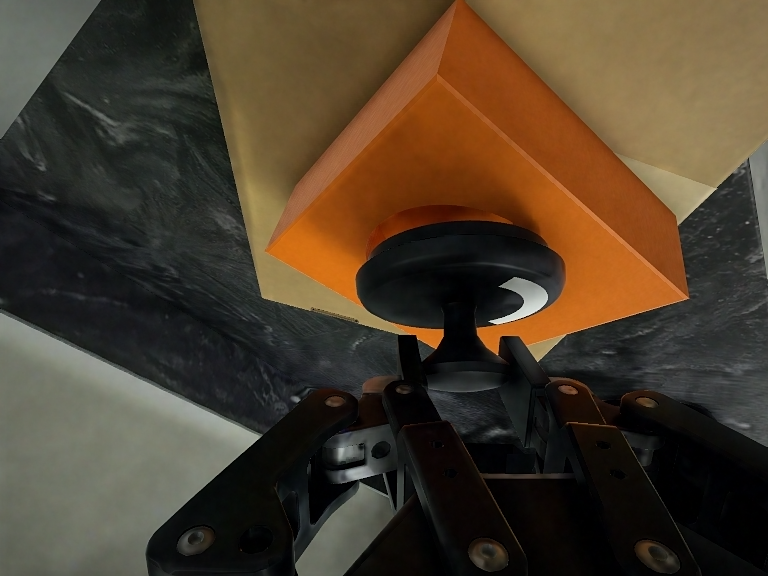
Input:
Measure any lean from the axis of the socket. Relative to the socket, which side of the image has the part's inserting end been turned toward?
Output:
Left
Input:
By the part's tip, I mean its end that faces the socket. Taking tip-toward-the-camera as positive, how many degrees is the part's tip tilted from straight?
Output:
13 degrees
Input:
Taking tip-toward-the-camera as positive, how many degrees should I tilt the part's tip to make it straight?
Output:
-13 degrees
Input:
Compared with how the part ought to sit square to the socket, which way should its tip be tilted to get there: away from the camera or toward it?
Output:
Away from the camera
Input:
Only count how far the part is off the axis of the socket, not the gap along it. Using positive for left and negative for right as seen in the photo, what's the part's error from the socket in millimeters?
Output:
-0.8 mm
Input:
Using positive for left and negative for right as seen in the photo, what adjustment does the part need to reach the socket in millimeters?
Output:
+0.8 mm
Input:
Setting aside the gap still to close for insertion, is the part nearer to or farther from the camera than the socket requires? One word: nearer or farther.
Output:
nearer
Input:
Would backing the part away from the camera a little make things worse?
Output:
No
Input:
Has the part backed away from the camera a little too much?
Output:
No
